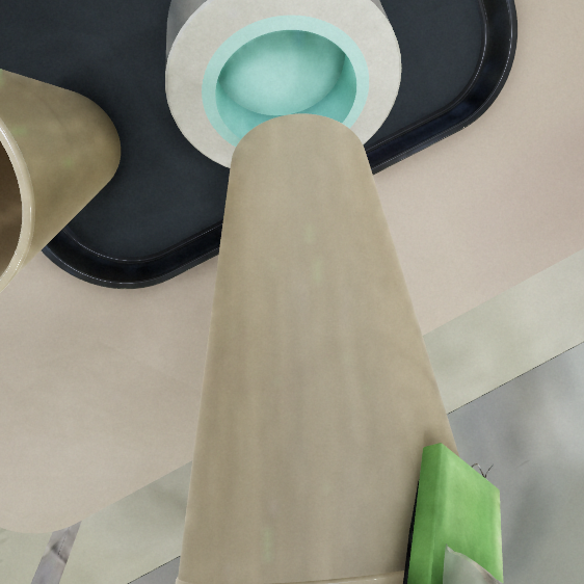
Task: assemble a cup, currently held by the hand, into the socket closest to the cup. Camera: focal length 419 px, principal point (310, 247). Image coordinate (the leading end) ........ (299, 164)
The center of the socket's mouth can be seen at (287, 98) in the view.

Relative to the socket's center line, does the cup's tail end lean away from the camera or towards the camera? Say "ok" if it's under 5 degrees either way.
ok
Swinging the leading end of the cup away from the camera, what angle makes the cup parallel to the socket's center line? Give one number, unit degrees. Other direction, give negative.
-1
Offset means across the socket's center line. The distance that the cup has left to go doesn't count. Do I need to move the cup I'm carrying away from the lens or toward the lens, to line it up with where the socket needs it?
I need to move it toward the lens.
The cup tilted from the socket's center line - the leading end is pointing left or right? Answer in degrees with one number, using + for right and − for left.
5
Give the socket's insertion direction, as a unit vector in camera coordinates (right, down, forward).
[-0.16, -0.84, 0.52]
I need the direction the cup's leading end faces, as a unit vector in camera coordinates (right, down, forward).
[-0.07, -0.84, 0.54]
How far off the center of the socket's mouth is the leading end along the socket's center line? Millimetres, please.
32.7 mm
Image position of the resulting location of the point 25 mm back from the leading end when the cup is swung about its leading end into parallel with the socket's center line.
(306, 203)
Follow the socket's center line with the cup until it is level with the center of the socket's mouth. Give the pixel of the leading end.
(290, 119)
